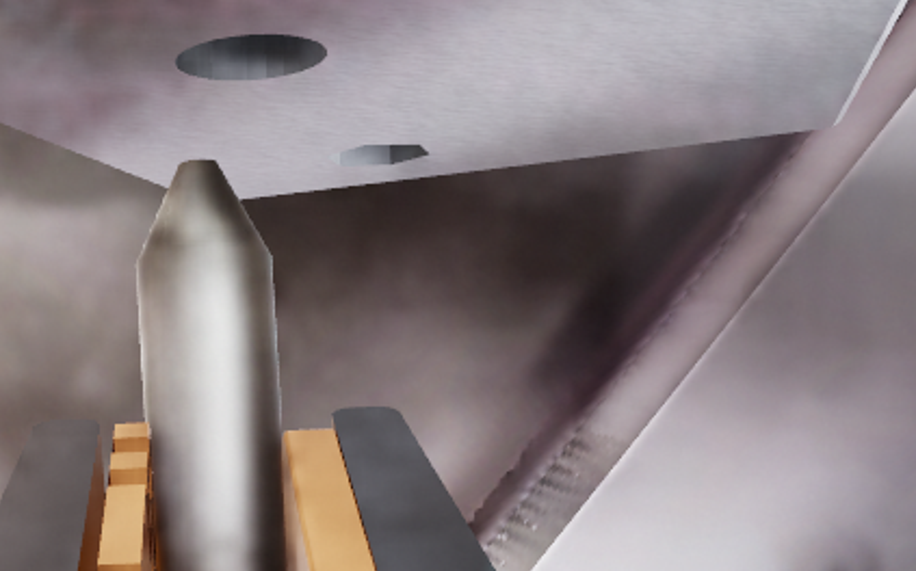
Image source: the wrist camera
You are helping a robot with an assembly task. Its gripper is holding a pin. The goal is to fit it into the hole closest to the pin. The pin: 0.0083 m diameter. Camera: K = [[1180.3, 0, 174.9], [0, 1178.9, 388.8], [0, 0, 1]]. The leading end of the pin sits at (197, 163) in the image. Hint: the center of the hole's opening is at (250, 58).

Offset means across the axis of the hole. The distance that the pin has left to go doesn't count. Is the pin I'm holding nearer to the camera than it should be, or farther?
It's farther than it should be.
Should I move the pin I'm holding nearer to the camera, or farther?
I should move it nearer.
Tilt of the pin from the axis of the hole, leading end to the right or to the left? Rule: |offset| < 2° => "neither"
neither
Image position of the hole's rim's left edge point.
(174, 63)
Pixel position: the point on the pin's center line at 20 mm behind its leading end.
(217, 485)
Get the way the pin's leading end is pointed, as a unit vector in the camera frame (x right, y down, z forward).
[-0.06, -1.00, 0.03]
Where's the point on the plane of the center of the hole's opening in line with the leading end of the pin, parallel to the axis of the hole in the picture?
(193, 73)
